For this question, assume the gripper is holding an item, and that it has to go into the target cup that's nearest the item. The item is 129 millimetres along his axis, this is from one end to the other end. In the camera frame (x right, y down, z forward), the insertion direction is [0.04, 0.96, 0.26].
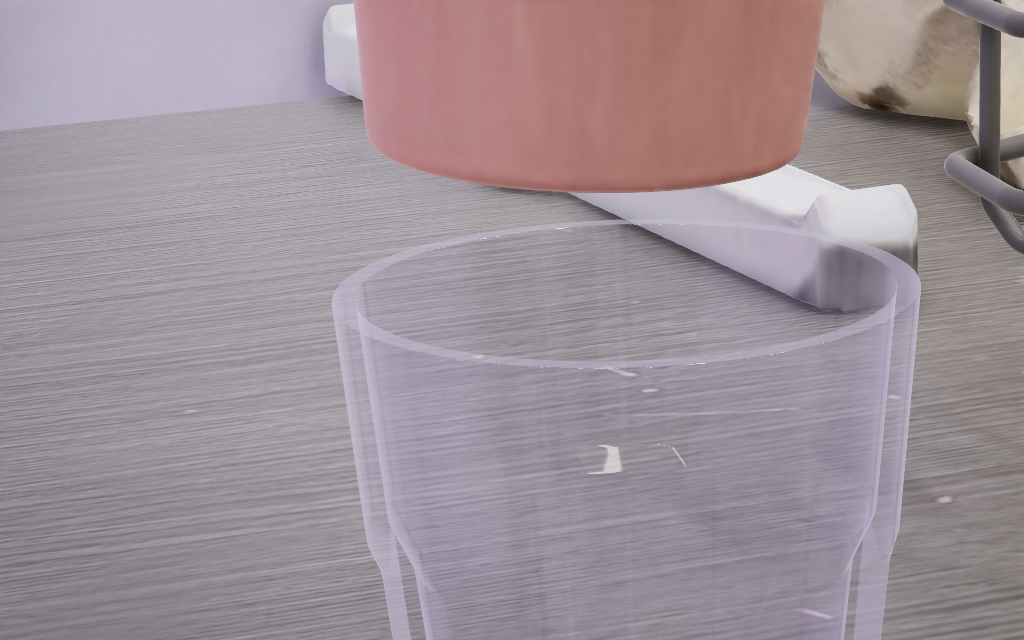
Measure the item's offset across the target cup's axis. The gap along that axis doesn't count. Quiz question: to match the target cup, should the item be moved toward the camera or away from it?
Away from it
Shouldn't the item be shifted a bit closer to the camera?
No
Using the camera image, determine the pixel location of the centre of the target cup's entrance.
(625, 286)
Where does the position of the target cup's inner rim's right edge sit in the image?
(897, 278)
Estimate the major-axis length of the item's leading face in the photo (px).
426
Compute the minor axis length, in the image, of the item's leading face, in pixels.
90
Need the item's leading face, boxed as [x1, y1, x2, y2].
[371, 110, 797, 200]
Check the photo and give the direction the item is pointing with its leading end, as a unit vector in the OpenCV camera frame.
[-0.02, 0.96, 0.26]
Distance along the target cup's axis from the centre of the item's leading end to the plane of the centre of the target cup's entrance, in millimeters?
20 mm
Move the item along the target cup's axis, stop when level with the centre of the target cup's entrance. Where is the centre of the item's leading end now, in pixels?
(589, 290)
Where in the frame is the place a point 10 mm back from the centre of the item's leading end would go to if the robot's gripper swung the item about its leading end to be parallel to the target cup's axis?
(582, 82)
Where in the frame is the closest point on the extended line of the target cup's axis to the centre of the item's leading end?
(621, 149)
